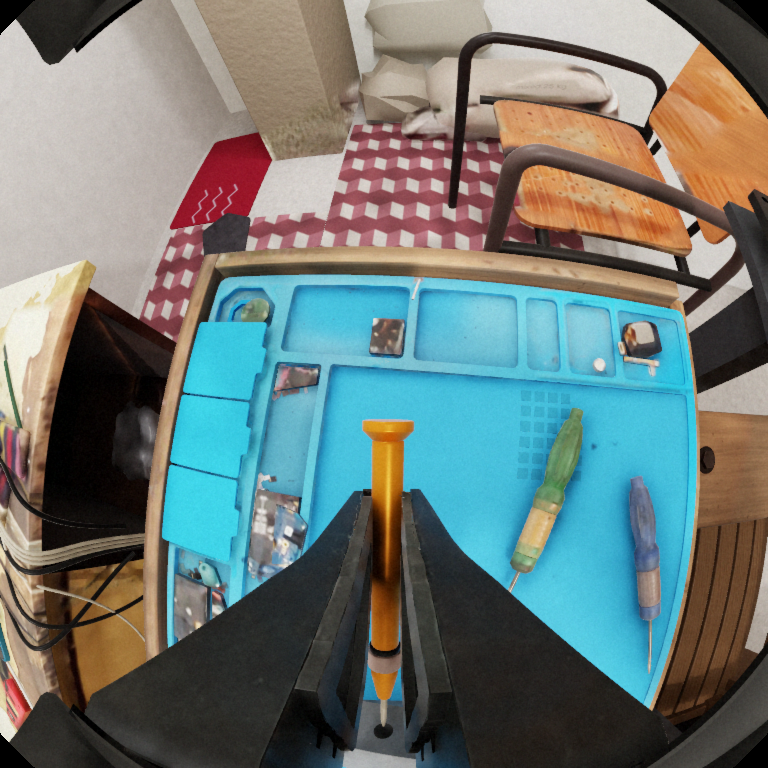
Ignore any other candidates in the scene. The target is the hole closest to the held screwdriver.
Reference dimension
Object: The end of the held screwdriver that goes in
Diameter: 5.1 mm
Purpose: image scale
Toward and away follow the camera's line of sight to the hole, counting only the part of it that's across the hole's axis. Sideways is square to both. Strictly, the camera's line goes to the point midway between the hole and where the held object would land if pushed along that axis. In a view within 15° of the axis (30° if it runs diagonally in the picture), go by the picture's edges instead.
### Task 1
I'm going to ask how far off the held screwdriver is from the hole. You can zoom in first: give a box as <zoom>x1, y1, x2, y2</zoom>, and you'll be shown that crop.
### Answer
<zoom>330, 668, 430, 768</zoom>
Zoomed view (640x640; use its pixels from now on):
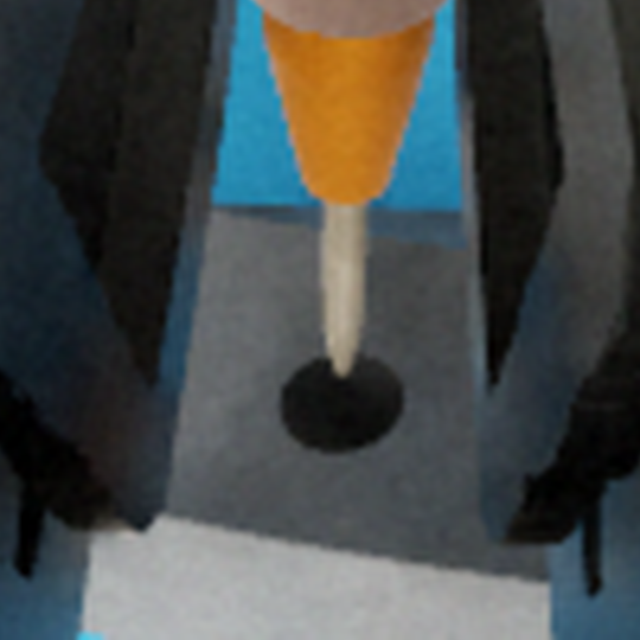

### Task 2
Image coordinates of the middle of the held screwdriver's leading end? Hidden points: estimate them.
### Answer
(342, 370)

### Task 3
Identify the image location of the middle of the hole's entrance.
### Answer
(341, 402)

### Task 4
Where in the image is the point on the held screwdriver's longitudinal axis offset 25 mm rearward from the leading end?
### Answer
(347, 94)

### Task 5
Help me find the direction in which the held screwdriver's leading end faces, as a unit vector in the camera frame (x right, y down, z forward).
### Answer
[-0.01, 1.00, -0.05]

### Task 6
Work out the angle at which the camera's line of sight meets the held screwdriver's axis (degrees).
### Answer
38°

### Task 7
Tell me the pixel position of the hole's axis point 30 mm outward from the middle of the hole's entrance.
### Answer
(205, 196)

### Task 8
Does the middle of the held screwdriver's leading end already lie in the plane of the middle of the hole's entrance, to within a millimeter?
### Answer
No

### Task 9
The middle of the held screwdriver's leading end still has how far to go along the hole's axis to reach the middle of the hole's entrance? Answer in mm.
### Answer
6.8 mm

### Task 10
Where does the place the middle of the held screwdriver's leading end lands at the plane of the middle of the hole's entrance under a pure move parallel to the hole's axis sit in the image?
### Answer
(368, 409)

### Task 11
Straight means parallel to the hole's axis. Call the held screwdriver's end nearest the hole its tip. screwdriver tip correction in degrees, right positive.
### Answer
18

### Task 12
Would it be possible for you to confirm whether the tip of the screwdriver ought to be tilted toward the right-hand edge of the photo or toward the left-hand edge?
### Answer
It ought to be tilted toward the right-hand edge.

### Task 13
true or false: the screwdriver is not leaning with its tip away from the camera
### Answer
true

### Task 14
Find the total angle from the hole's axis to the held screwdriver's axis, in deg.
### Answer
20°
